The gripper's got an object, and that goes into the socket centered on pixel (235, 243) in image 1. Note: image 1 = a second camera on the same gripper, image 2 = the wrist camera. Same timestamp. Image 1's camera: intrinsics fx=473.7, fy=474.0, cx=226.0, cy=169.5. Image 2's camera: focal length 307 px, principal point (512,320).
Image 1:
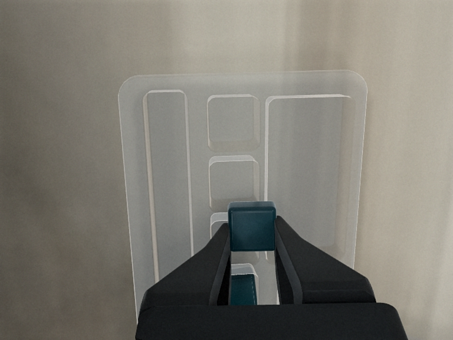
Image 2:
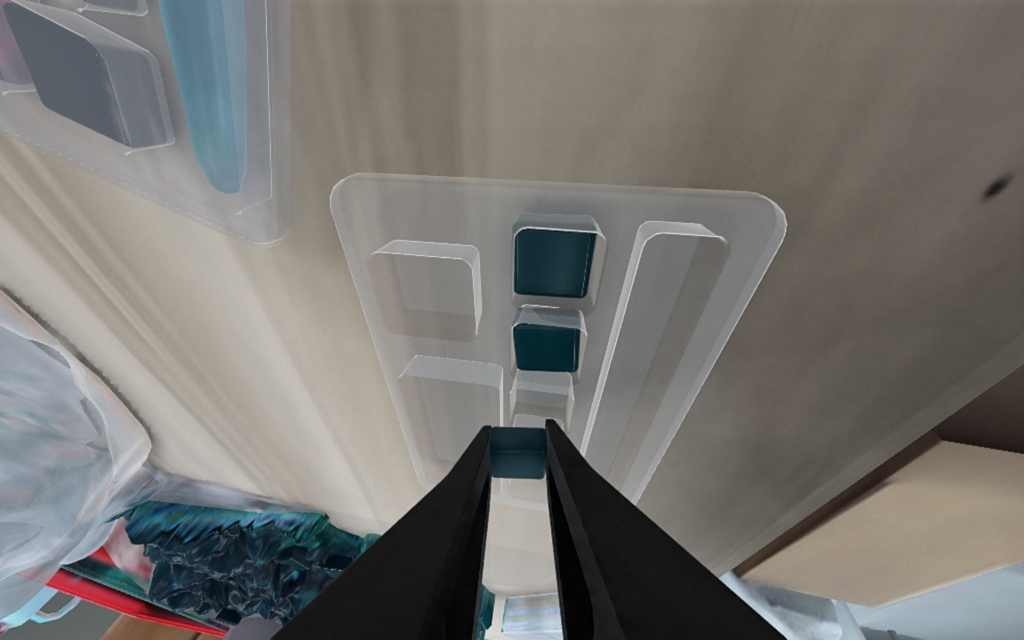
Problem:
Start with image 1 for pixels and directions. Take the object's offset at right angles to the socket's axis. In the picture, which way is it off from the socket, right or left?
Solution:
right
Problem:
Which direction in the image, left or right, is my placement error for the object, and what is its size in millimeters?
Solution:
Right, 9.9 mm
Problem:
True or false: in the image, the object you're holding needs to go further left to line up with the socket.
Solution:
True
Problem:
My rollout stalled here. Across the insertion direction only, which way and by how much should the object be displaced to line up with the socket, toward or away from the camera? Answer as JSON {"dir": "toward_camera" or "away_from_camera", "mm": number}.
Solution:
{"dir": "away_from_camera", "mm": 9.9}
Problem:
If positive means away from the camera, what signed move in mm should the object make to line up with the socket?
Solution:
+9.9 mm
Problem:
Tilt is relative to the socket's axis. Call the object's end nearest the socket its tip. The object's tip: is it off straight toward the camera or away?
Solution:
Away, by 3°.
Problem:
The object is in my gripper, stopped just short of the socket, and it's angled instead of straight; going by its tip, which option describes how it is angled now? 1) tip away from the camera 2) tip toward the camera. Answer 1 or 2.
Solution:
1
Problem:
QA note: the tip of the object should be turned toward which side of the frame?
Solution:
Left
